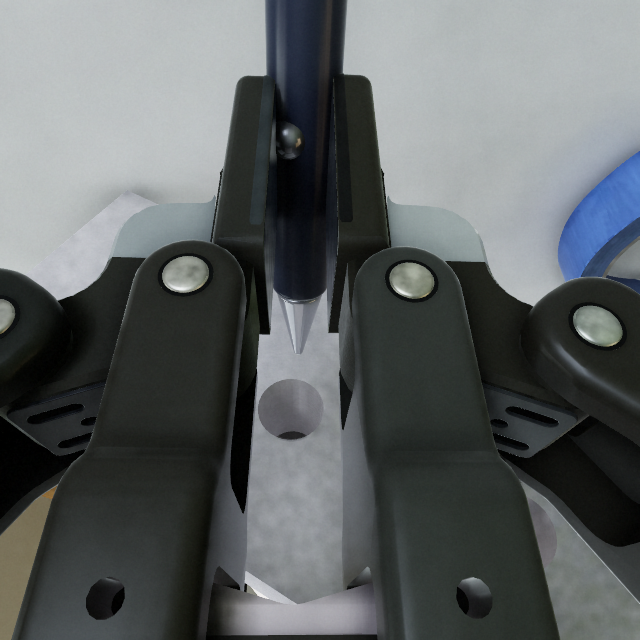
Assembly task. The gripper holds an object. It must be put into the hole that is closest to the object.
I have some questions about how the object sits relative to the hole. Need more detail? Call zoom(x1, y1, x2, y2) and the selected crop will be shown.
zoom(60, 220, 410, 570)
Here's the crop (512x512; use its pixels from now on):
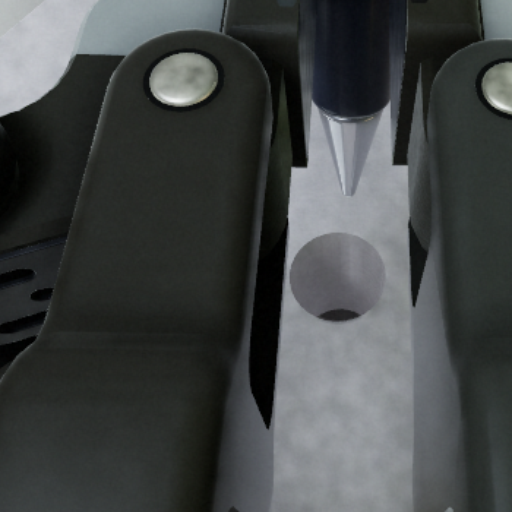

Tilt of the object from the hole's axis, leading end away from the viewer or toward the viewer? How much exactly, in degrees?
16 deg toward

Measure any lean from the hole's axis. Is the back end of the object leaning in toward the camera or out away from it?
away

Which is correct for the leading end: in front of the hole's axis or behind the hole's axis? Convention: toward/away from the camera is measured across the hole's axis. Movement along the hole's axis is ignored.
behind

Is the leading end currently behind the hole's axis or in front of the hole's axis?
behind
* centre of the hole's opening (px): x=337, y=275
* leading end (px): x=348, y=194
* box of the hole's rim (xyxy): [289, 232, 385, 321]
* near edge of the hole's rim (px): x=338, y=321
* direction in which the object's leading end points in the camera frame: [-0.04, 0.77, 0.63]
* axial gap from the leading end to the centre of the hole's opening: 2.3 cm
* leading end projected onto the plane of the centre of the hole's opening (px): x=348, y=255
